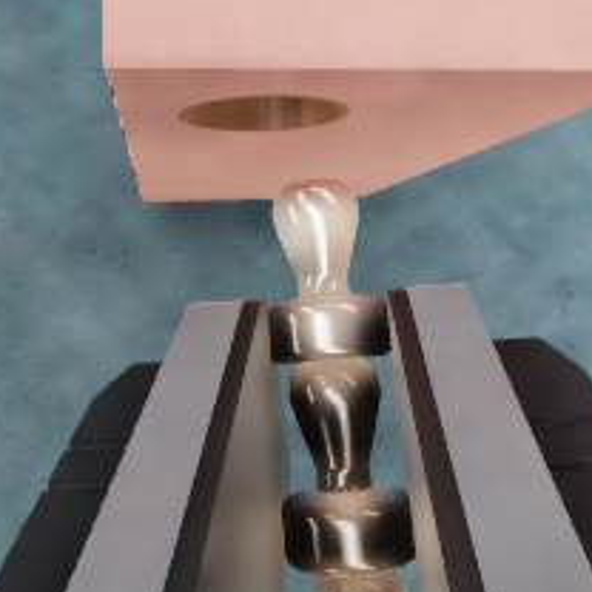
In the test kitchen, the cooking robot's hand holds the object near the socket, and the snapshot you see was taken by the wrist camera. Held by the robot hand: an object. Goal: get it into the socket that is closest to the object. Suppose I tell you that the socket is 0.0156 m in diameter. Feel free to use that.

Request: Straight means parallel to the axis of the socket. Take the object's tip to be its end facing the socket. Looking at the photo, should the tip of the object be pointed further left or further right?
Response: It should be pointed further right.
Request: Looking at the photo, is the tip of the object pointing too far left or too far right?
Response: It's pointing too far left.
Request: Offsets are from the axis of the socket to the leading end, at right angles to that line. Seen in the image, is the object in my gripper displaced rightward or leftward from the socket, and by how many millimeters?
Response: Rightward, 4.5 mm
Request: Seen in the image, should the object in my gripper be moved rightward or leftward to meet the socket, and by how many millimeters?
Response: Leftward, 4.5 mm
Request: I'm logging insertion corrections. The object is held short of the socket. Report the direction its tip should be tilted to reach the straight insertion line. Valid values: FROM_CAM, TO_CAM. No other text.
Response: TO_CAM
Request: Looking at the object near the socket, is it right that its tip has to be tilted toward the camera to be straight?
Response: Yes
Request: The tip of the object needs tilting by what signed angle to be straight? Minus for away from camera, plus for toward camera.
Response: +6°
